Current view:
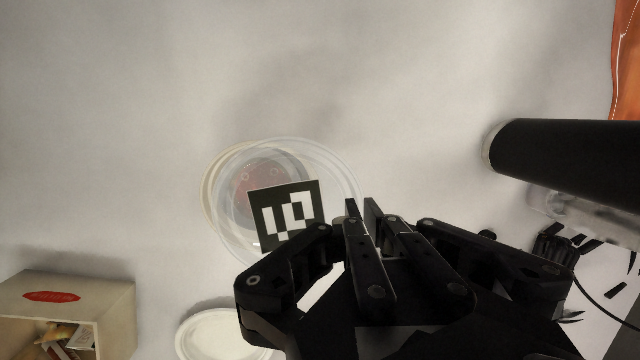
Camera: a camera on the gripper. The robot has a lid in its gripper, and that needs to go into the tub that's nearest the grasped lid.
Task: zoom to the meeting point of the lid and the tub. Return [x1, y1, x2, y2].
[110, 30, 430, 350]
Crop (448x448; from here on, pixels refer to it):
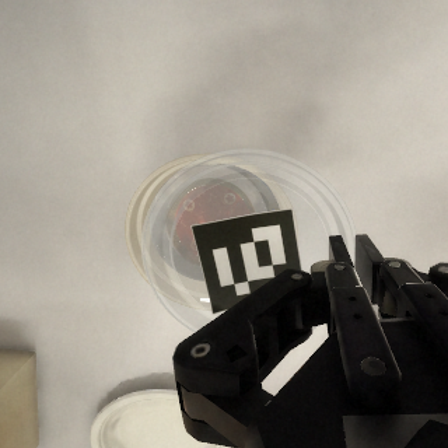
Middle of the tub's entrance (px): (213,239)
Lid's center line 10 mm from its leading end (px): (250,260)
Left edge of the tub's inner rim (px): (129,220)
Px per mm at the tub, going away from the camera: 1.4
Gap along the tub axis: 29.8 mm
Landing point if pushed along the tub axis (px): (254,233)
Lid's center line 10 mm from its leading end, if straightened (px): (251,261)

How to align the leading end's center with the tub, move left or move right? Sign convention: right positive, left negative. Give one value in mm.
-25.0

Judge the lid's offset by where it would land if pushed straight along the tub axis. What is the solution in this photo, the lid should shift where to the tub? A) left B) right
A

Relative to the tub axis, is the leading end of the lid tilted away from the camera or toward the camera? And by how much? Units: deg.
Away, 1°

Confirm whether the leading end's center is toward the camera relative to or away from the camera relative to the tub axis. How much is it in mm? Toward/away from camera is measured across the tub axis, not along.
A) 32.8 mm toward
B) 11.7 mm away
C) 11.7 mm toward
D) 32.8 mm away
C

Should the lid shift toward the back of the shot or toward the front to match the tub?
Toward the back

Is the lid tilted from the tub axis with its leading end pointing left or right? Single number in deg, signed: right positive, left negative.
4

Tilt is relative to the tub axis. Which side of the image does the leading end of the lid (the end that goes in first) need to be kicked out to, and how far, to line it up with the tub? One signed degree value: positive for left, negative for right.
4°
